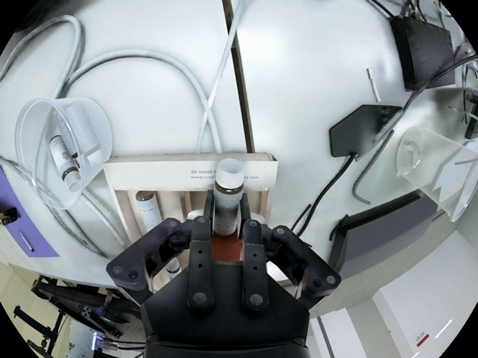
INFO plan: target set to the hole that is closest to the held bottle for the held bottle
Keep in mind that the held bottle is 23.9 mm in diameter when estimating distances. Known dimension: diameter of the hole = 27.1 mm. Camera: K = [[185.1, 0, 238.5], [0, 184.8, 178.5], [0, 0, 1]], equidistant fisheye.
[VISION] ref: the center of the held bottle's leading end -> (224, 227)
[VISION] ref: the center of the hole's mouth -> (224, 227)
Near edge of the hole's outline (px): (224, 237)
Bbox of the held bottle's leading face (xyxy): [212, 218, 235, 237]
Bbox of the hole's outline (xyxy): [211, 219, 237, 237]
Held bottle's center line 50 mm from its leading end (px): (228, 192)
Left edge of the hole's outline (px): (211, 228)
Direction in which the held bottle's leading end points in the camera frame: [-0.12, 0.77, 0.63]
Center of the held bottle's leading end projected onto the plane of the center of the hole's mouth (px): (224, 229)
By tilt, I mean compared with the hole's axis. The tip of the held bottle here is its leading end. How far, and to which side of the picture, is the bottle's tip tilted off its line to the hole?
4.8° to the left
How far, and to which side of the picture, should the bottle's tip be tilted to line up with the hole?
4.8° to the right
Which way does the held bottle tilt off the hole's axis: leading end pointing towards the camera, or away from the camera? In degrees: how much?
Away, 11.4°
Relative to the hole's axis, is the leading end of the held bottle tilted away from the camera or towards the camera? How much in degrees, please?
Away, 11.4°
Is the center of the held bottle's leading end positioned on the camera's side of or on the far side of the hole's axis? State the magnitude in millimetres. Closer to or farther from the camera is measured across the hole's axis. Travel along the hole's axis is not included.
Camera's side, 2.3 mm
